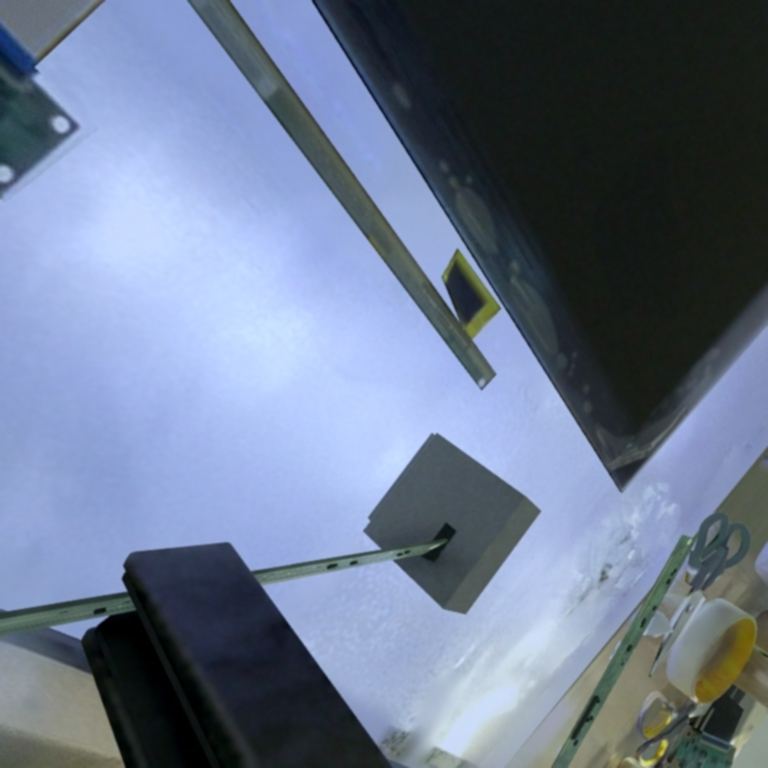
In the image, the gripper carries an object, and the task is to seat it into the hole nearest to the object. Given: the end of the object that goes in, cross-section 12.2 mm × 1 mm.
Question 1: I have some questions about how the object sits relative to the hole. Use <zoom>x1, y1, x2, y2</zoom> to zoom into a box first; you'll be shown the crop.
<zoom>370, 470, 500, 600</zoom>
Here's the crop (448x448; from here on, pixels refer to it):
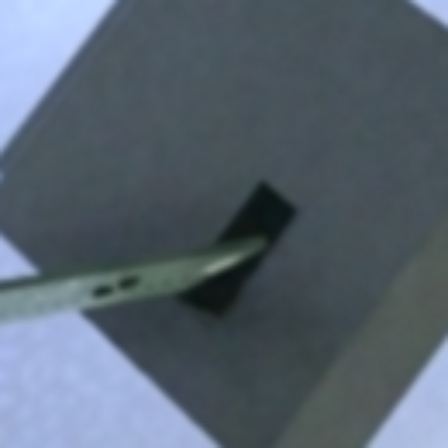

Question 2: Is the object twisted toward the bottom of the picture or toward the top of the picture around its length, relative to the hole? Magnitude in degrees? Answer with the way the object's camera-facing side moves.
Down, 30 degrees

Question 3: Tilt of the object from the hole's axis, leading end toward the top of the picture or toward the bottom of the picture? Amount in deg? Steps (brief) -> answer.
Leading end at [223, 263]
30 mm back along its center line: [69, 291]
If it were straight, that would be at [109, 211]
The difference has a component of 89.7 px toward the bottom of the picture
At about 10.27 px/mm, that's 89.7 / 10.27 = 8.7 mm
Its tail end leans asin(8.7 / 30) = 17° that way, so its leading end points toward the top of the picture
Answer: Up, 17 degrees

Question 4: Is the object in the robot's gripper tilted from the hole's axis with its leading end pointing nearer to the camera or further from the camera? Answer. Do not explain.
Nearer

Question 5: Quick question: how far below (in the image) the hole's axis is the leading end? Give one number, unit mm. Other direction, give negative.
1.4

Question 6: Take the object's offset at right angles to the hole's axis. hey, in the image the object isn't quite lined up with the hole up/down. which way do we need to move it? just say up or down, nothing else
up

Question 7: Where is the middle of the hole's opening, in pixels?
[235, 255]

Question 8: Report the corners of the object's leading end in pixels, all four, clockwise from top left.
[181, 280], [263, 236], [267, 245], [184, 289]

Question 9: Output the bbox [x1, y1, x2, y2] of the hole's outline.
[172, 179, 299, 332]

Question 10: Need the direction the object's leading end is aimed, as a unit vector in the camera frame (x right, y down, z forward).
[0.59, 0.13, 0.80]

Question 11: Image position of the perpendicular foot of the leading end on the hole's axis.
[222, 249]

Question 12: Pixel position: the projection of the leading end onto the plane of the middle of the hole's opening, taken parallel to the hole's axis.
[236, 269]
